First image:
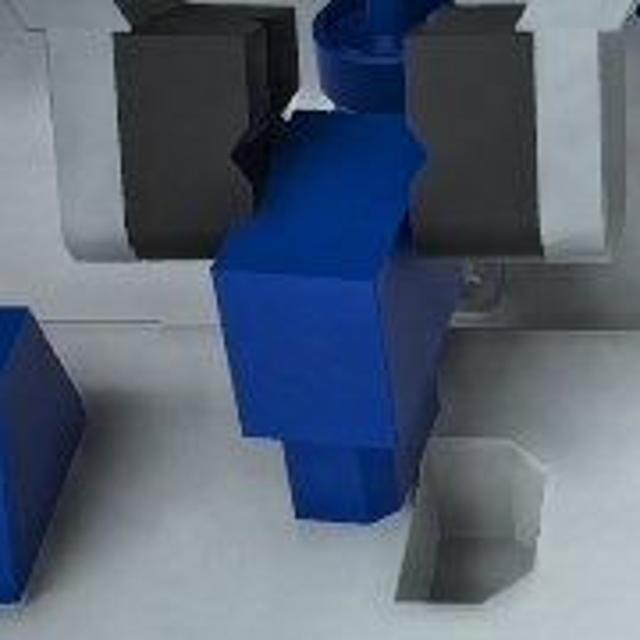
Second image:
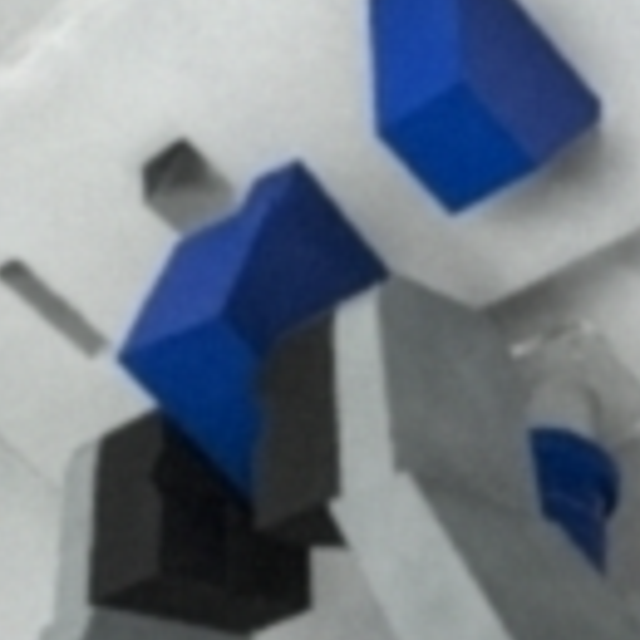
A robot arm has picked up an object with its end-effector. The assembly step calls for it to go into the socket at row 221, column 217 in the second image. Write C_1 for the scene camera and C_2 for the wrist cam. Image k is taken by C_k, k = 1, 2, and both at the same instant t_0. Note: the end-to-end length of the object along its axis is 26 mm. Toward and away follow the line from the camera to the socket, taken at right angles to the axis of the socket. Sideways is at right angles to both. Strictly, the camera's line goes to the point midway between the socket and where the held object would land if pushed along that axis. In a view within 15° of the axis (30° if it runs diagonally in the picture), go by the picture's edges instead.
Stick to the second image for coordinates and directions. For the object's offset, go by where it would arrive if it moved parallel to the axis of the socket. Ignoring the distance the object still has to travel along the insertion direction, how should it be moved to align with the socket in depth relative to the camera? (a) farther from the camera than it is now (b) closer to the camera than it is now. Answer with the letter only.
a
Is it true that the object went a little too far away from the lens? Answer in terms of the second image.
No
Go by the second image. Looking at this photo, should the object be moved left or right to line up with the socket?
It should be moved left.
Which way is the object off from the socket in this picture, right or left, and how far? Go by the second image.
Right, 9.7 mm
